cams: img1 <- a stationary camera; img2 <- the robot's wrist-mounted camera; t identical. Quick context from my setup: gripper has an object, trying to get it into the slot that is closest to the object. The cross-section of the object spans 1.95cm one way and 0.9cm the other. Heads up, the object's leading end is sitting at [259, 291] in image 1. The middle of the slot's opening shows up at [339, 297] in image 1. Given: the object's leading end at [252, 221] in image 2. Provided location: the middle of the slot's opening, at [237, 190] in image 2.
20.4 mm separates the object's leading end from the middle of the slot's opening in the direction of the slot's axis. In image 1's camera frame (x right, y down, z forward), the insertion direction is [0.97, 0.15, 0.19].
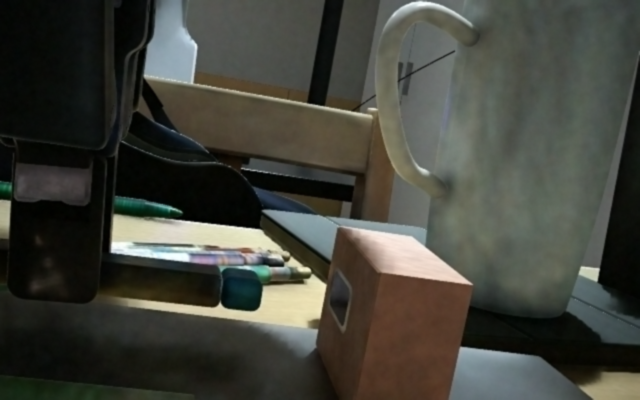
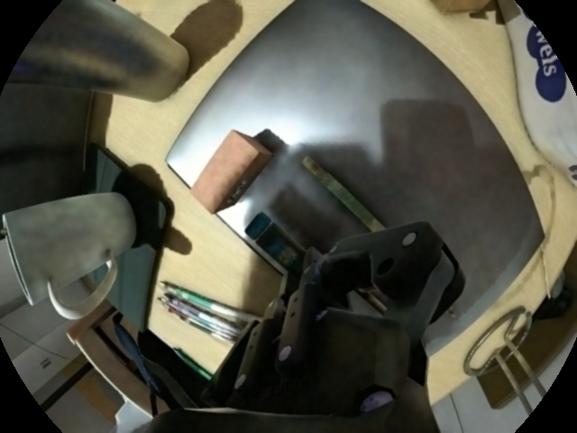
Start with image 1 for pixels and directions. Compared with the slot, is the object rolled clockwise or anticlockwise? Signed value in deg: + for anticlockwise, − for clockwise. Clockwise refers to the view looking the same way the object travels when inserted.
6
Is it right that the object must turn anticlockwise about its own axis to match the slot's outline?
No
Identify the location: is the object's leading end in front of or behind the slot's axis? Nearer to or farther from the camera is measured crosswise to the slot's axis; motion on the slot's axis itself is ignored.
Behind
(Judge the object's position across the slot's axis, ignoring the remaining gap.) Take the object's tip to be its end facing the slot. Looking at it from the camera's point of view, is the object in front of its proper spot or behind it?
behind
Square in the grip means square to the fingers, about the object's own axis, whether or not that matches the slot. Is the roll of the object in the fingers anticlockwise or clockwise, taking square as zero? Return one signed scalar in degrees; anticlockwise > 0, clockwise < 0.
10
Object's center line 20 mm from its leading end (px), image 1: [188, 282]
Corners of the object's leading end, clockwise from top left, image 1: [258, 270], [264, 282], [260, 313], [254, 298]
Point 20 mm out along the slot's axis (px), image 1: [266, 288]
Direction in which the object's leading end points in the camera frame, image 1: [0.97, 0.14, 0.18]
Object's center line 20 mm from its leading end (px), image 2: [273, 240]
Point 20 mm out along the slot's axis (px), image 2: [259, 210]
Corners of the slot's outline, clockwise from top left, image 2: [244, 179], [249, 178], [232, 200], [226, 203]
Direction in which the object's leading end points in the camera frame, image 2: [-0.74, -0.67, -0.03]
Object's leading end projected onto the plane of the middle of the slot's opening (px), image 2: [231, 201]
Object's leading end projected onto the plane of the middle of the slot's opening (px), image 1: [329, 299]
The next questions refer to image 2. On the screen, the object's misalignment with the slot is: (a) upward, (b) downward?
(b) downward
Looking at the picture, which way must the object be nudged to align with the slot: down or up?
Up
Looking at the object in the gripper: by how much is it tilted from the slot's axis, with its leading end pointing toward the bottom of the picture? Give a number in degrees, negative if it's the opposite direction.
0
